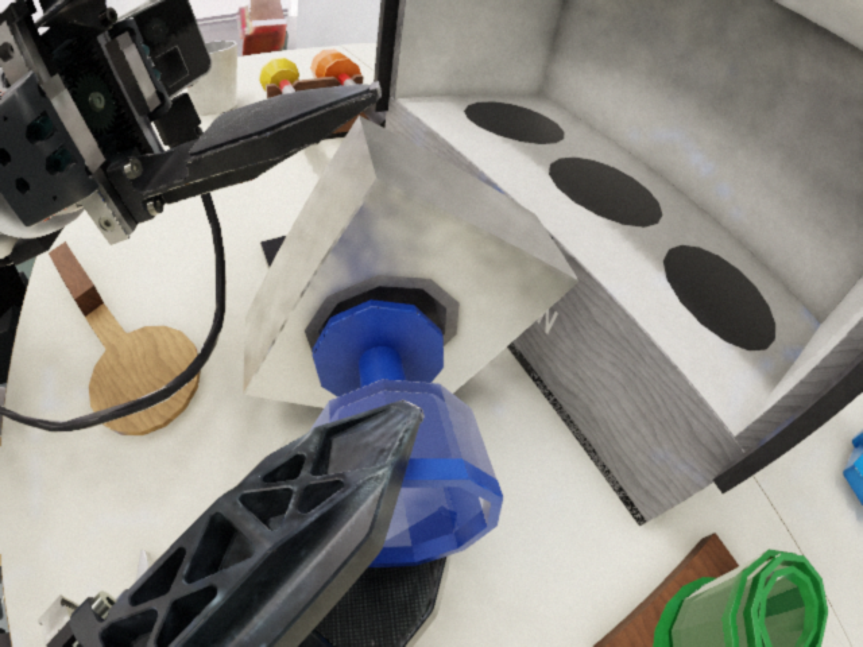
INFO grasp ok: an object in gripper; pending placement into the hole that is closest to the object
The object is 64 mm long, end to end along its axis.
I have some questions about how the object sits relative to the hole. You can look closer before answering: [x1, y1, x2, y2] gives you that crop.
[180, 190, 550, 560]
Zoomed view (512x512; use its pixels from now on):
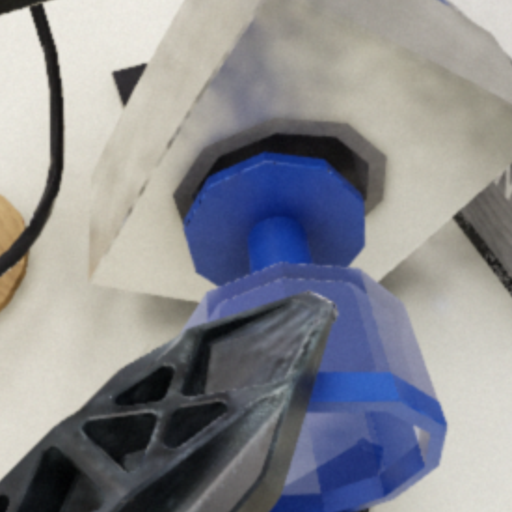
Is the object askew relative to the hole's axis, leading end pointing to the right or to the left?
Right
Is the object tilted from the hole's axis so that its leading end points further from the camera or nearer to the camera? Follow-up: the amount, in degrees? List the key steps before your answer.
If it were straight, the object would be seen about 55° from end-on
It's seen about 40° from end-on
Its tail end leans 55 - 40 = 15° nearer to the camera, so its leading end points further from the camera
Final answer: Further, 15°
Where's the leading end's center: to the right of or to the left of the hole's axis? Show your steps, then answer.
Leading end at (275, 228), hole at (283, 197)
Gap along the axis ≈ 7.8 mm
Pushed straight in, it lands at (270, 203)
Its miss has a component of 13.6 px to the left
Scale that way ≈ 4.05 px/mm
Offset = 13.6 / 4.05 = 3.4 mm
Final answer: Left
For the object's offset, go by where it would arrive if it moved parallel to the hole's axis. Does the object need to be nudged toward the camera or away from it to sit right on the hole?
Toward it
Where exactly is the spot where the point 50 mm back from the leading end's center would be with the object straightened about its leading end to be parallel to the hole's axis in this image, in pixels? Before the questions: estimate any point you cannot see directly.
(320, 429)
